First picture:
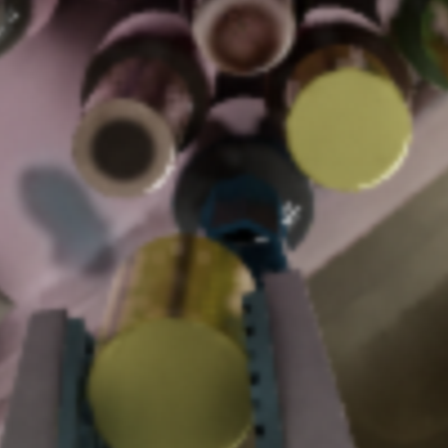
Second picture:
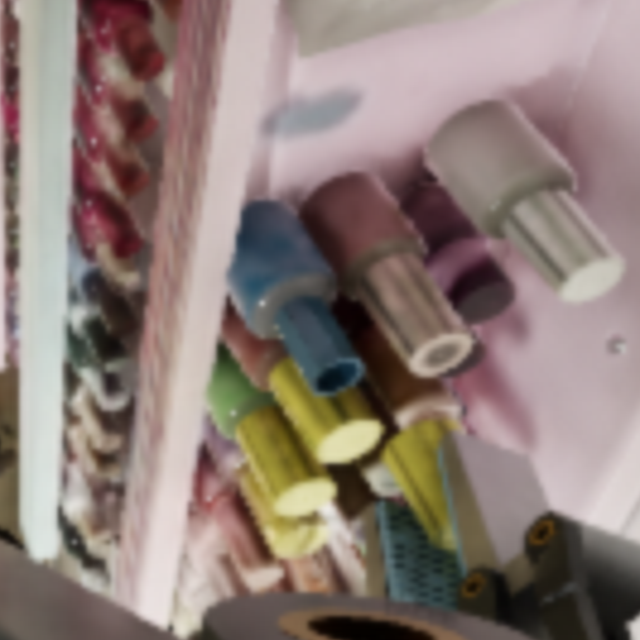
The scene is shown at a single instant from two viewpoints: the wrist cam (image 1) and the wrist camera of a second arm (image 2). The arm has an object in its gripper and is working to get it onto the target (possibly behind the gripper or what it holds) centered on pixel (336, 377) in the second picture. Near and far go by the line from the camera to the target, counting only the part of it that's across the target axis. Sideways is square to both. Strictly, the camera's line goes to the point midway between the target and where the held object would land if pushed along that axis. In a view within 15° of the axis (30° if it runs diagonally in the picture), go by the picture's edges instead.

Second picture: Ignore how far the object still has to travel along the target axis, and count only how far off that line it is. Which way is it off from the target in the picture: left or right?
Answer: Right
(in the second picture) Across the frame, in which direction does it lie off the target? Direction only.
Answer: right
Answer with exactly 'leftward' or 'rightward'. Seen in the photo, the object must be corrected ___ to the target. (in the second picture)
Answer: leftward
